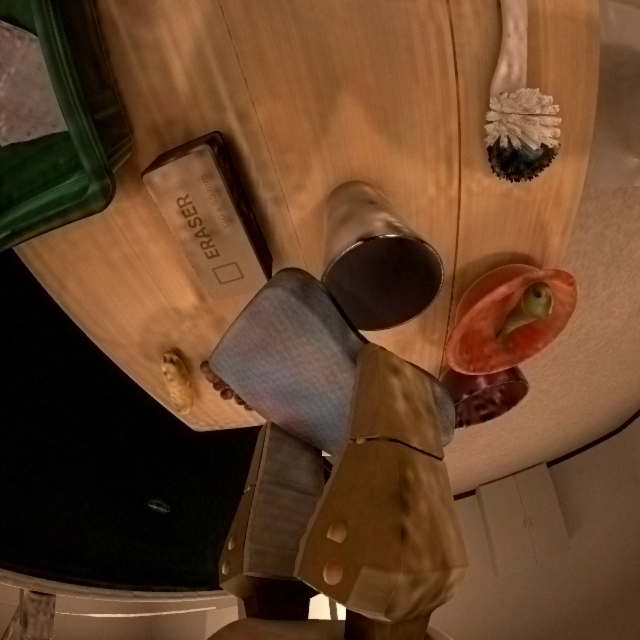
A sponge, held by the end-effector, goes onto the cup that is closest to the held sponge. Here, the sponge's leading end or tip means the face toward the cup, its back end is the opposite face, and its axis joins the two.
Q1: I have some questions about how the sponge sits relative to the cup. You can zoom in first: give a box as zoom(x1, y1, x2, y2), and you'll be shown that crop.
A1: zoom(110, 130, 460, 480)
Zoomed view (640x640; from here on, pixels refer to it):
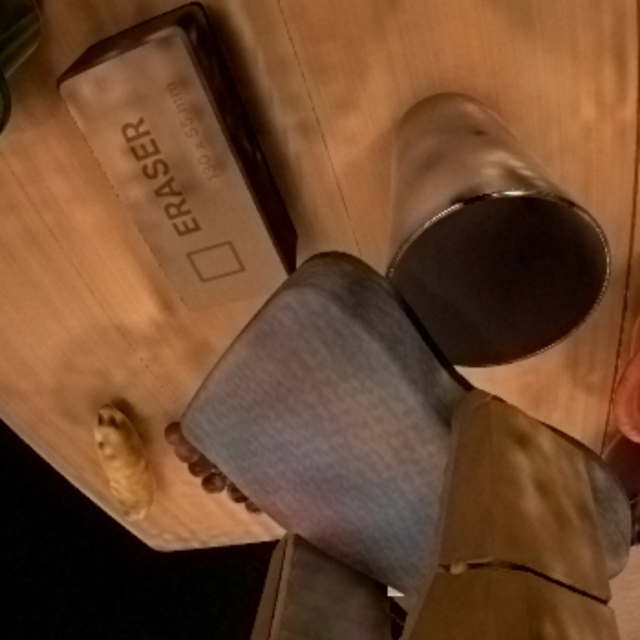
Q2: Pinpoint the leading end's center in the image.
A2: (420, 454)
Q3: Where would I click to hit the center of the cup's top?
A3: (501, 291)
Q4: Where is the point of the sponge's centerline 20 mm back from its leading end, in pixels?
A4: (404, 508)
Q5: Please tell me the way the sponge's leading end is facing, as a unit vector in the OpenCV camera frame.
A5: [0.24, -0.53, 0.81]
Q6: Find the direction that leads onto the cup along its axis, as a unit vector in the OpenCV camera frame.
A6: [-0.08, -0.73, 0.67]
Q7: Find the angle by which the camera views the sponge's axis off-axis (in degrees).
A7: 44°
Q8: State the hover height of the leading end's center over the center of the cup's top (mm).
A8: 49.2 mm
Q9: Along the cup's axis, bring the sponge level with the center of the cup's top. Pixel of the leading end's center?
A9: (401, 324)
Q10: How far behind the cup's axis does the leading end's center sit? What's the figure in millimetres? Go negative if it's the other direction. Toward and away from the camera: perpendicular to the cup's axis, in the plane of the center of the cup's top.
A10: 4.0
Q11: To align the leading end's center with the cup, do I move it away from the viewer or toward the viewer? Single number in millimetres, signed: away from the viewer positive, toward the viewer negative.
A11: -4.0
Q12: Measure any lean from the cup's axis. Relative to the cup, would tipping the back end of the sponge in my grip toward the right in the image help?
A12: Yes
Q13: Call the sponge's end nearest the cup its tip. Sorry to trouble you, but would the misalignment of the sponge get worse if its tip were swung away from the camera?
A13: Yes
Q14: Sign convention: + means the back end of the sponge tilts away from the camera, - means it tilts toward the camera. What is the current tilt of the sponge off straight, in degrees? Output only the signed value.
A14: -19
